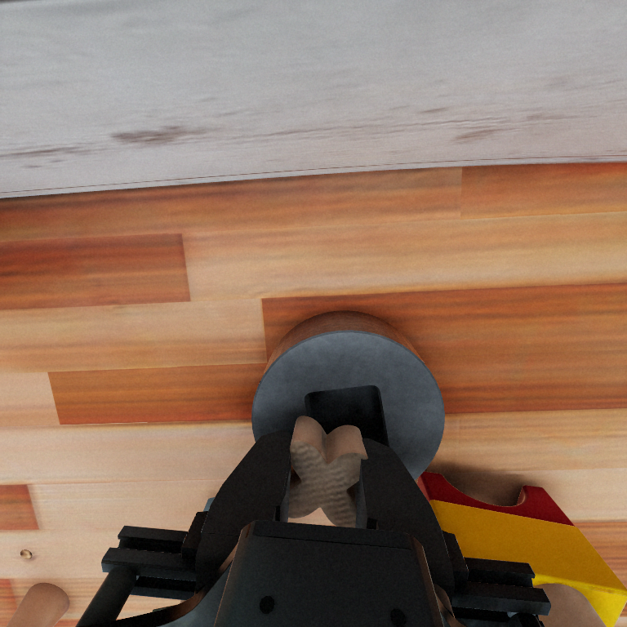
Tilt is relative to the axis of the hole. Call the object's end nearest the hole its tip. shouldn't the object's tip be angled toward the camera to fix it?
yes
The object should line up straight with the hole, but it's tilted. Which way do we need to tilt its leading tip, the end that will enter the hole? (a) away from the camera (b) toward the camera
b
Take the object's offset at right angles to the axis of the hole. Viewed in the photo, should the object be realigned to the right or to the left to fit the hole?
Right
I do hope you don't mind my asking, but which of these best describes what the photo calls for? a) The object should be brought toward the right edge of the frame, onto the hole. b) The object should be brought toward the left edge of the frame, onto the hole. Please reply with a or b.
a
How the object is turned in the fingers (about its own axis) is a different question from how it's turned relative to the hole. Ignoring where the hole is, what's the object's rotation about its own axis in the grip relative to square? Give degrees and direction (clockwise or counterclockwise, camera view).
5° clockwise
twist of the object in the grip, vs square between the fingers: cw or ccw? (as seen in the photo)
cw
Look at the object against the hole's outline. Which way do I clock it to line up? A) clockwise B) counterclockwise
B
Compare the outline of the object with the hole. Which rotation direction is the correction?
Counterclockwise
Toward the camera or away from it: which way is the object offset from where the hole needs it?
Away
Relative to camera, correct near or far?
Near
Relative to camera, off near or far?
Far
